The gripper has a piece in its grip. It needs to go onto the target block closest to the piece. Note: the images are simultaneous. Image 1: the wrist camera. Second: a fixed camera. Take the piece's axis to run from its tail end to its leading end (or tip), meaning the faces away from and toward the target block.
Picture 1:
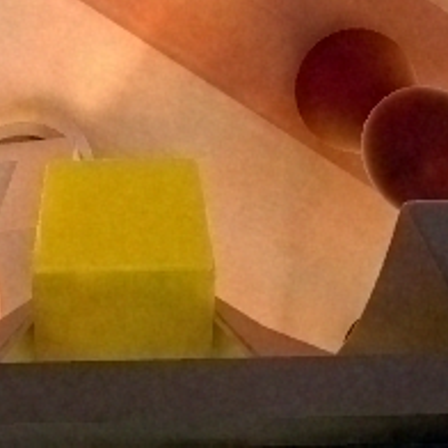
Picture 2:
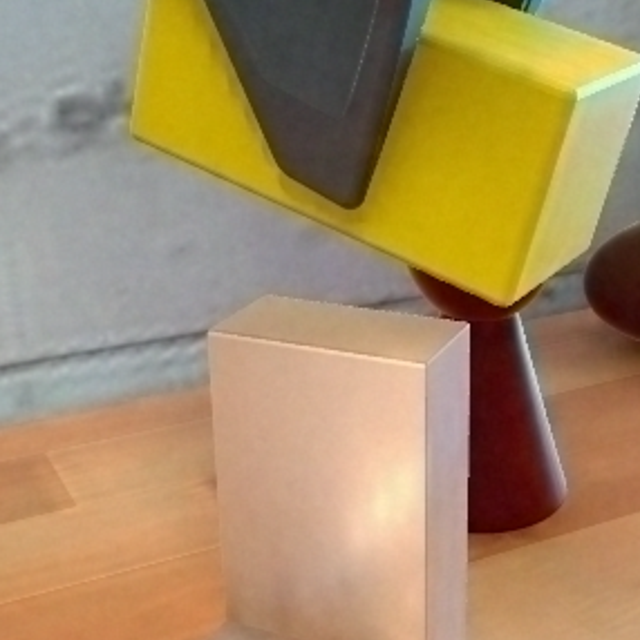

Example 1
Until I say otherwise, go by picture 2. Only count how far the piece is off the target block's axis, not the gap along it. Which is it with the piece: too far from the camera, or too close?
Too far from the camera, 21.0 mm.

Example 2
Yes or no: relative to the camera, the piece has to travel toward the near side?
Yes

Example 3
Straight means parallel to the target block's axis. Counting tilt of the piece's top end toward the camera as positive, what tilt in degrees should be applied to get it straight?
-8°

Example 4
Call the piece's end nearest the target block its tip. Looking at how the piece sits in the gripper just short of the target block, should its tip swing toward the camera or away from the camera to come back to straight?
Its tip should swing 8° toward the camera.

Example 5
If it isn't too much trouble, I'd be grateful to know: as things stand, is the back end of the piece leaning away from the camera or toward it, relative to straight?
Toward

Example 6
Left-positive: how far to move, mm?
3.2 mm

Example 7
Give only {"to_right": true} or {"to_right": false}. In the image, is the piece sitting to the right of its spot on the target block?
{"to_right": true}

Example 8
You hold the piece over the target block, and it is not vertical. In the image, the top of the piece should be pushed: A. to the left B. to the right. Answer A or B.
A

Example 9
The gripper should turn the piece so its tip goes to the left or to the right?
So the tip goes to the right.

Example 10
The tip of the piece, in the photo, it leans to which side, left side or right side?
left

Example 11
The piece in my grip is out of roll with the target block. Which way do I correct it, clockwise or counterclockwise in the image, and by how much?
Counterclockwise, by 6°.

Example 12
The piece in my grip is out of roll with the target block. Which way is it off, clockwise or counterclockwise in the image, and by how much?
Clockwise, by 6°.
